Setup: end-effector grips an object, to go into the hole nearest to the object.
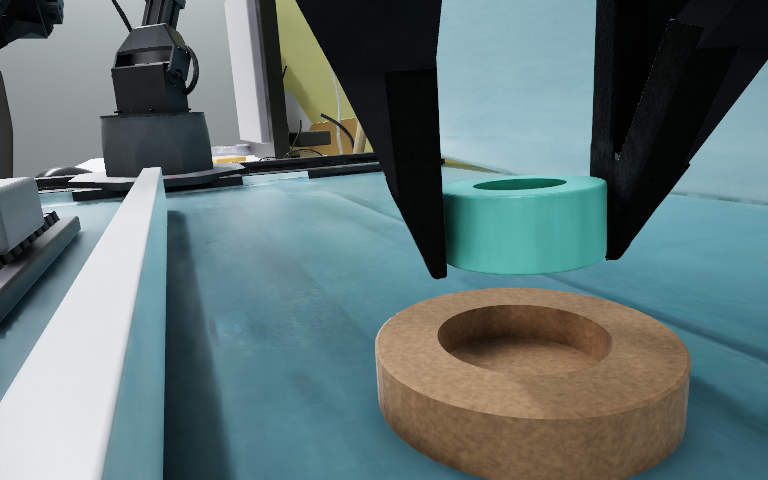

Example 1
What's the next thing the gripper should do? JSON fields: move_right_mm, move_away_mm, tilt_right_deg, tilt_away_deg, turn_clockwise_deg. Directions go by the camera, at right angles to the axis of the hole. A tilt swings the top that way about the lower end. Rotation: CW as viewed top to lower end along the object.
{"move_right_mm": 0.4, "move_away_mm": -2.3, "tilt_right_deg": 1, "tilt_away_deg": -1, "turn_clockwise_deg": 0}
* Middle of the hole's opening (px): [521, 334]
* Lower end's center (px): [520, 253]
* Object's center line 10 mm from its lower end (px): [519, 217]
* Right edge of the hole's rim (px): [612, 338]
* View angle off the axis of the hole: 66.4 degrees
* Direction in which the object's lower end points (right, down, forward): [0.08, 0.97, 0.21]
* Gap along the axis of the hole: 22.5 mm
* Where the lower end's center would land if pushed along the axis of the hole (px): [520, 330]
